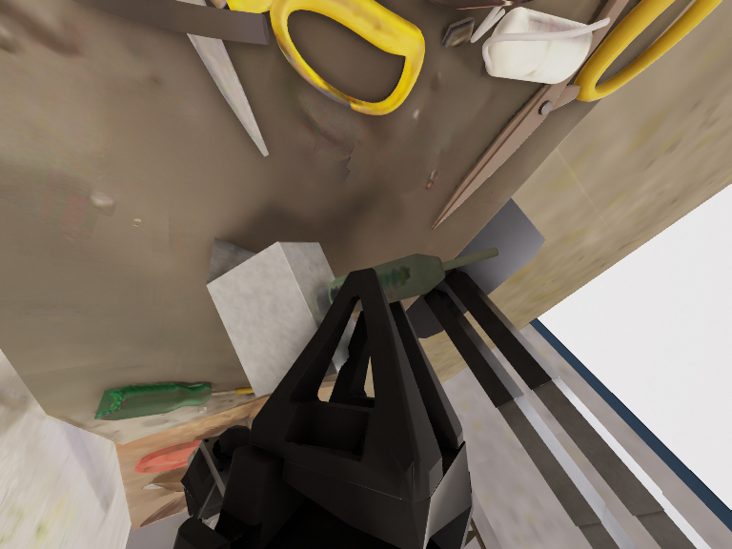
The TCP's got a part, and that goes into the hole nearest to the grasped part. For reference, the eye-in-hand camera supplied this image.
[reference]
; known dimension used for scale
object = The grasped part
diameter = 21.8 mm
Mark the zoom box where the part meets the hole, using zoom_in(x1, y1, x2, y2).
zoom_in(290, 160, 510, 380)
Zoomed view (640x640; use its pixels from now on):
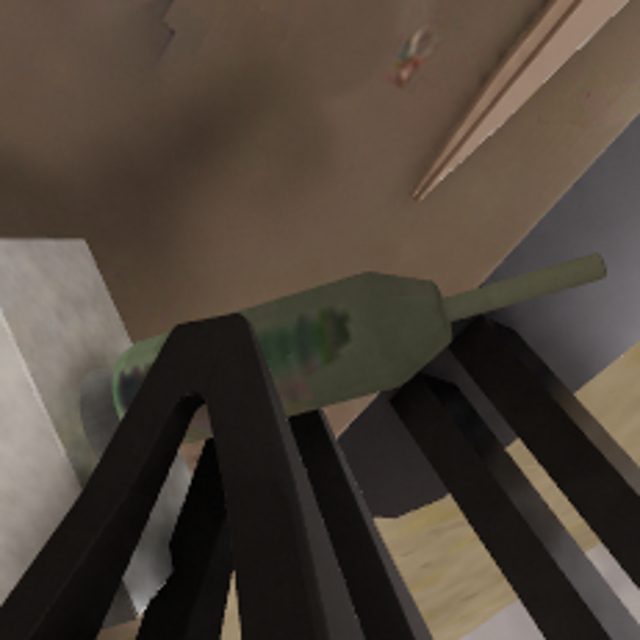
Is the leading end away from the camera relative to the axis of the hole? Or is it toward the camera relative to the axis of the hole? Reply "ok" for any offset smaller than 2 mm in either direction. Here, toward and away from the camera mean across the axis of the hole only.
Away
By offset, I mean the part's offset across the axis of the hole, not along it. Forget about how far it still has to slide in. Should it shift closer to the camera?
Yes
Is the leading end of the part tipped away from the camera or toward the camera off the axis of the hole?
Away
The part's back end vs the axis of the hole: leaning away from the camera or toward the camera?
Toward
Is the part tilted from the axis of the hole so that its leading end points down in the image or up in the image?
Up
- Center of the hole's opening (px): (118, 424)
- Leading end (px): (142, 398)
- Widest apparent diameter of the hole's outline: 121 px
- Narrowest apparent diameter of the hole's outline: 64 px
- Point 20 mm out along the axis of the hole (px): (204, 388)
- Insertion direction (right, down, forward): [-0.86, 0.39, 0.34]
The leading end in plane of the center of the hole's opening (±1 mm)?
No
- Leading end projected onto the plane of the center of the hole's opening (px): (120, 407)
